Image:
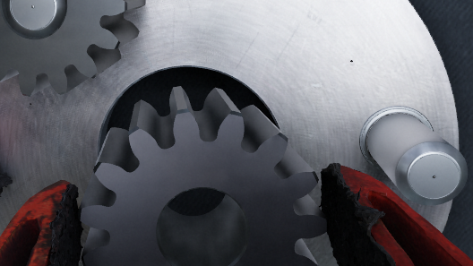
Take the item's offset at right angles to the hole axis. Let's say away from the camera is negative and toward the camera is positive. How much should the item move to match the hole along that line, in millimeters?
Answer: -5.5 mm

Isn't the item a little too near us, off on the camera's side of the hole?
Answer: Yes

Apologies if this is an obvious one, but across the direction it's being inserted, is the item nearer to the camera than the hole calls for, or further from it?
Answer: nearer

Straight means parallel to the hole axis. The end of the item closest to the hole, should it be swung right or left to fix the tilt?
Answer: It should be swung right.

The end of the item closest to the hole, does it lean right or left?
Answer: It leans left.

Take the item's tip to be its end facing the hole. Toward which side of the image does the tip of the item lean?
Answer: Left

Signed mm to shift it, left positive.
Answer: 2.2 mm

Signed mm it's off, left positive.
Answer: -2.2 mm

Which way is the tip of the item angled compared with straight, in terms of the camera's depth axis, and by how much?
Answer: Away from the camera, 4°
